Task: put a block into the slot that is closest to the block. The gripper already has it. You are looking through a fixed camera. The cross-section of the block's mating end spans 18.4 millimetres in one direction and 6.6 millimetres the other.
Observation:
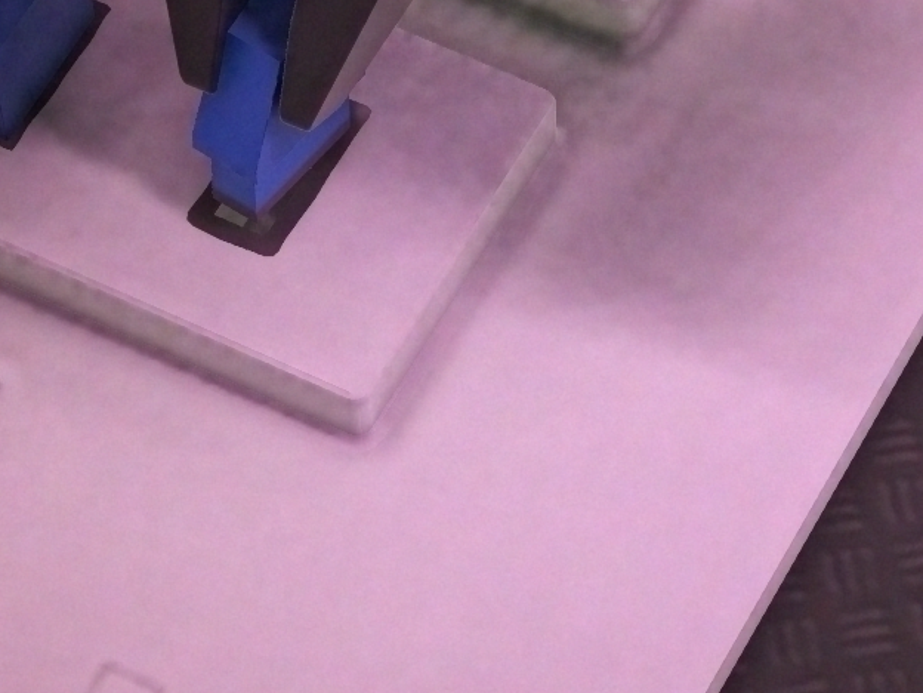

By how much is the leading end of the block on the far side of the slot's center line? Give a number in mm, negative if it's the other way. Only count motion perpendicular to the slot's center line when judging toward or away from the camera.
-0.8

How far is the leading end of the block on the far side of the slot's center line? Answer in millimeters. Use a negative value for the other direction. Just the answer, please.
-0.8

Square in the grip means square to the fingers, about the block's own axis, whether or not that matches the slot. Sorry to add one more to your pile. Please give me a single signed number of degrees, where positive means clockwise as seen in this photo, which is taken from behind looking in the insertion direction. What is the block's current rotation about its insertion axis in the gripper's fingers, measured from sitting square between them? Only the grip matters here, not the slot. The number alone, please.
10

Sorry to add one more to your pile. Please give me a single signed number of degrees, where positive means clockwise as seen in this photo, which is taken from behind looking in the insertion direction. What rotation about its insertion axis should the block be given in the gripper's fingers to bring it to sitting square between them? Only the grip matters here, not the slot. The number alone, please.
-10

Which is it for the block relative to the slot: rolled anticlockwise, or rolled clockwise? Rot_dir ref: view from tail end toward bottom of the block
clockwise

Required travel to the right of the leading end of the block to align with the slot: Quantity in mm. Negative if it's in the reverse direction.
-0.5

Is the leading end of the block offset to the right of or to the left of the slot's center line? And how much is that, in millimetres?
right, 0.5 mm

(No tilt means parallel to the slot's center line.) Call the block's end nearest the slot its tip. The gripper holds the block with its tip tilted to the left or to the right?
The tip is tilted to the left.

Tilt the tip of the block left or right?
Right

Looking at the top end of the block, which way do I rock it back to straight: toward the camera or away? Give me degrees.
Toward the camera, 4°

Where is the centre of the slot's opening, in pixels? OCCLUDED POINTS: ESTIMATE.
(278, 165)

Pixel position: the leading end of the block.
(281, 162)

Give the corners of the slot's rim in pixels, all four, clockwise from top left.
(290, 94), (345, 117), (265, 237), (210, 213)

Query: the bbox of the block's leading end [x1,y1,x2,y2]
[212, 102, 350, 223]

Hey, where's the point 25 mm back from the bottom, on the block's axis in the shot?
(276, 24)

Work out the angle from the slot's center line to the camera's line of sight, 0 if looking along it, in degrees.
35 deg

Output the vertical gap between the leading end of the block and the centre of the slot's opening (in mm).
1.7 mm

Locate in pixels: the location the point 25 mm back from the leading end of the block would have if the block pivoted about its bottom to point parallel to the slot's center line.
(269, 37)

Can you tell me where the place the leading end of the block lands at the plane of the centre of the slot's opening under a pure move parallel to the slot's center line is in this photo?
(282, 170)

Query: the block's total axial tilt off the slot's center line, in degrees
5 deg
